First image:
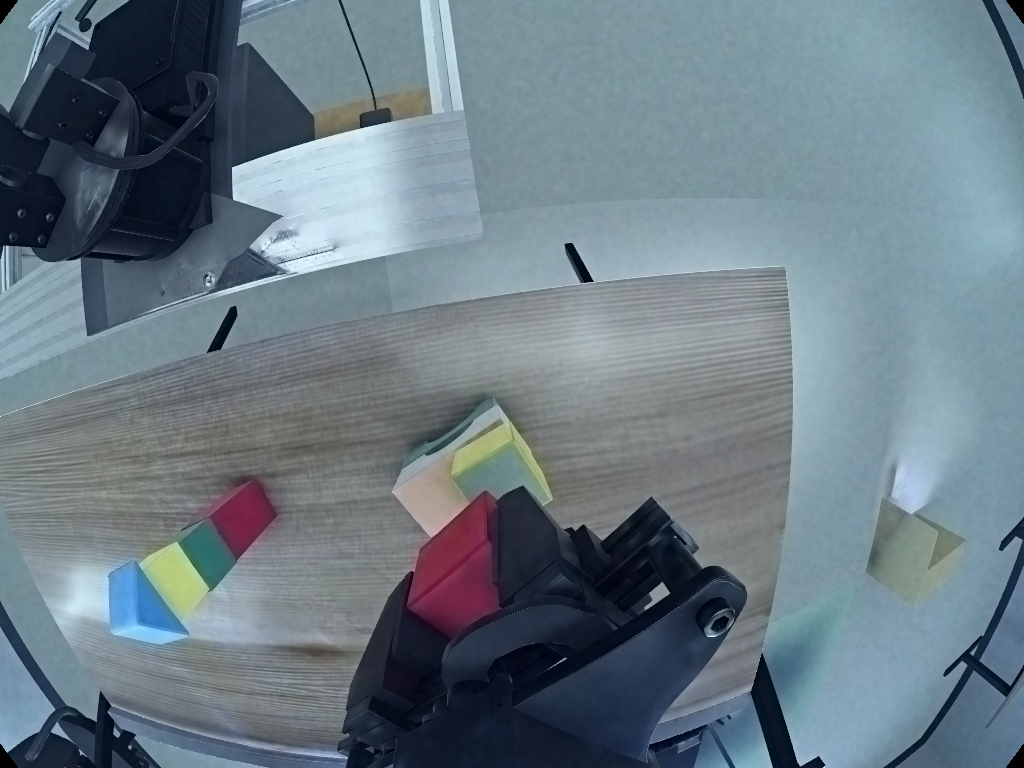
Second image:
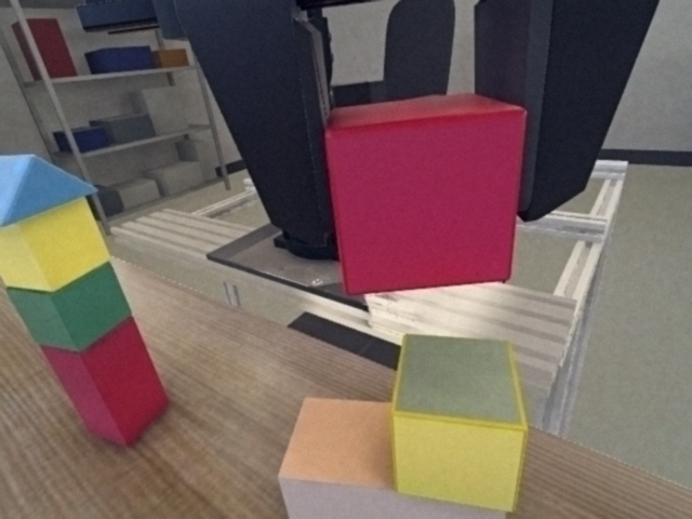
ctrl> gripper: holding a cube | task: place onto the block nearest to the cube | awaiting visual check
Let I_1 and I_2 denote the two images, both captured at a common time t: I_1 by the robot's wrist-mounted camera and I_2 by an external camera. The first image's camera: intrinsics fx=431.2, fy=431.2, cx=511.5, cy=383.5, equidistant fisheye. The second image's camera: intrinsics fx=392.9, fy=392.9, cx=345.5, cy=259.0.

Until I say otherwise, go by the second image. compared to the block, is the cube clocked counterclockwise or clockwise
counterclockwise
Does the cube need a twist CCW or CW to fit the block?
It needs a 14° twist CW.
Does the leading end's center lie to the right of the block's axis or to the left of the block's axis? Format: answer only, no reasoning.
Left
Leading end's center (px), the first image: [484, 547]
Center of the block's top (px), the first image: [502, 489]
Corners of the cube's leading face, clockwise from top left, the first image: [418, 549], [485, 487], [550, 543], [483, 598]
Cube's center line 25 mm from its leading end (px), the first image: [485, 595]
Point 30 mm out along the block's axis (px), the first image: [507, 527]
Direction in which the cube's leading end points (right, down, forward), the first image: [-0.07, -0.17, 0.98]
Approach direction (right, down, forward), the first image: [-0.07, -0.16, 0.98]
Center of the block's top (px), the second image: [455, 372]
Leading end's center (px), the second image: [415, 255]
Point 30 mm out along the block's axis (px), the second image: [459, 267]
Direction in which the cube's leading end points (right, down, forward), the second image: [0.11, 0.88, 0.45]
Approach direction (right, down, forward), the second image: [0.10, 0.89, 0.45]
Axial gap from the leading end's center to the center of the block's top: 33.1 mm
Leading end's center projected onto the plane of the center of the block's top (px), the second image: [418, 371]
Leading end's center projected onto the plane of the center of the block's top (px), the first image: [483, 503]
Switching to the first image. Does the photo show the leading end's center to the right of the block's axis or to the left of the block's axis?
Left
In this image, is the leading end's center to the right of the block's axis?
No
